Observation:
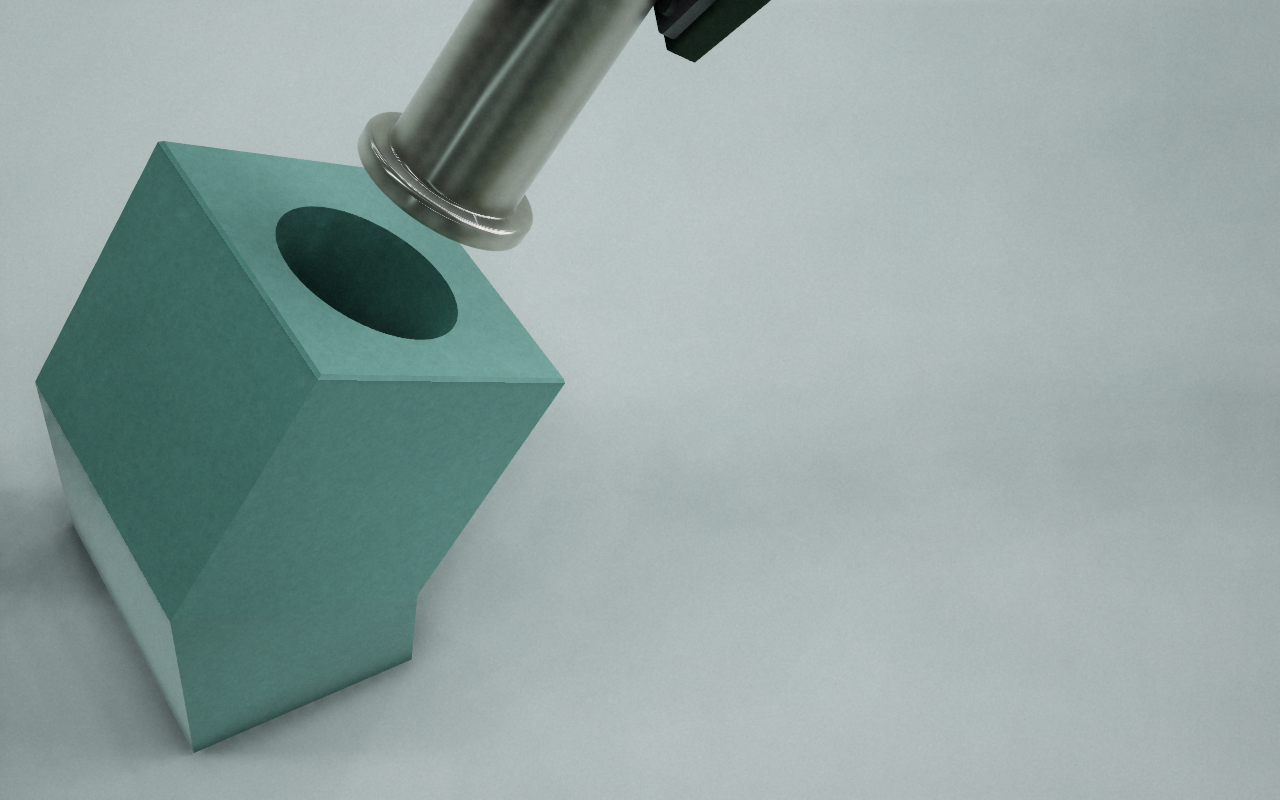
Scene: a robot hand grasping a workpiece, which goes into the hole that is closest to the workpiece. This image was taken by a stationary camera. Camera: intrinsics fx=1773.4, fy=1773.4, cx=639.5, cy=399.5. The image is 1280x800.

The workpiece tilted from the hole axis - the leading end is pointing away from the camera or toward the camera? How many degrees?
Toward, 1.2 degrees
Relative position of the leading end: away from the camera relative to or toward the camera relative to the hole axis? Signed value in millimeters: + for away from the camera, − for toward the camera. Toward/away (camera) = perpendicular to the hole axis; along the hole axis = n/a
-0.4
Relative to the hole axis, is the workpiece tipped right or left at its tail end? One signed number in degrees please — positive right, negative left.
+1.5
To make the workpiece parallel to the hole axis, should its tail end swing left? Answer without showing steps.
Yes
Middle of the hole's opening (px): (368, 271)
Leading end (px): (440, 190)
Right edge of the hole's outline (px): (455, 324)
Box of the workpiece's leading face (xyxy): [355, 129, 521, 253]
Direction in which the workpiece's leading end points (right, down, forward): [-0.55, 0.72, 0.43]
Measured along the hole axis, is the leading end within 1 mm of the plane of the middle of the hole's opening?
No
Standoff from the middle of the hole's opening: 16.6 mm
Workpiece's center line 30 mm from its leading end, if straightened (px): (551, 9)
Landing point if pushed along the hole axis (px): (383, 282)
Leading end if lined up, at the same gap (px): (424, 179)
